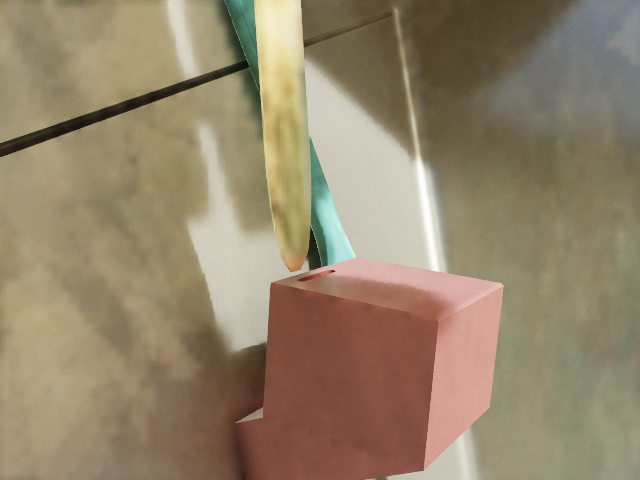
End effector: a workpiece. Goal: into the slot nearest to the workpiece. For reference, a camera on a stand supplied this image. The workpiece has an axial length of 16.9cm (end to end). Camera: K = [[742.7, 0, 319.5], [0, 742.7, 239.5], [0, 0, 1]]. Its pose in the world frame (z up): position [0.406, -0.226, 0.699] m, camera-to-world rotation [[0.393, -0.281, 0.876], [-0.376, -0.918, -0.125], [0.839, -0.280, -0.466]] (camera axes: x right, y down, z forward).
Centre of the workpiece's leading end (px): (295, 271)
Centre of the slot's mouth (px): (316, 275)
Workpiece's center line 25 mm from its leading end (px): (289, 161)
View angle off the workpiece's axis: 85°
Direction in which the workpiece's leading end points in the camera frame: [0.05, 1.00, 0.05]
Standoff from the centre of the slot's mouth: 0.20 cm
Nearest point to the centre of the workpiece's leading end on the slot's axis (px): (317, 267)
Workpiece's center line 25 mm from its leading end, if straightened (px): (302, 161)
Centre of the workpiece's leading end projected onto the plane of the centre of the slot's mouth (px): (294, 279)

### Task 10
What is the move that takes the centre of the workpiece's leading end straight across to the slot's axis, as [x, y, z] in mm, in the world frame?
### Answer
[7.1, -2.0, 1.8]

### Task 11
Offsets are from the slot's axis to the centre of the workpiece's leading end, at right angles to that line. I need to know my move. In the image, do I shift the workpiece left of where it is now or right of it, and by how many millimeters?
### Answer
Right of it, 5.0 mm

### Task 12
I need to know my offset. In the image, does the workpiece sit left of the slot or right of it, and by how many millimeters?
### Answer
Left of it, 5.0 mm

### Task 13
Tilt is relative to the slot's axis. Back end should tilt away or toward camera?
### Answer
toward

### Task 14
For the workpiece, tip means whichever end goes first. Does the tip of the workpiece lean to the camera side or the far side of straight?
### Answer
It leans to the camera side, by 8°.

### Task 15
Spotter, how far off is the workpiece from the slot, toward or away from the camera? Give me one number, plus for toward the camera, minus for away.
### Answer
+5.6 mm

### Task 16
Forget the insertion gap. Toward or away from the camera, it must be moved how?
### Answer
Away from the camera

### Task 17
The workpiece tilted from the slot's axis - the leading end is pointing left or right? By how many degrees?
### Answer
7° right

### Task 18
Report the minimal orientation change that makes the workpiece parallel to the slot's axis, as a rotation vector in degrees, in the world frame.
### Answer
[9, -3, 3]

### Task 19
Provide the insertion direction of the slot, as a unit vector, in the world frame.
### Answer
[-0.14, -0.90, -0.42]

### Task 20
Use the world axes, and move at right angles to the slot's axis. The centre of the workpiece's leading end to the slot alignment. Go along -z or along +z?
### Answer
+z
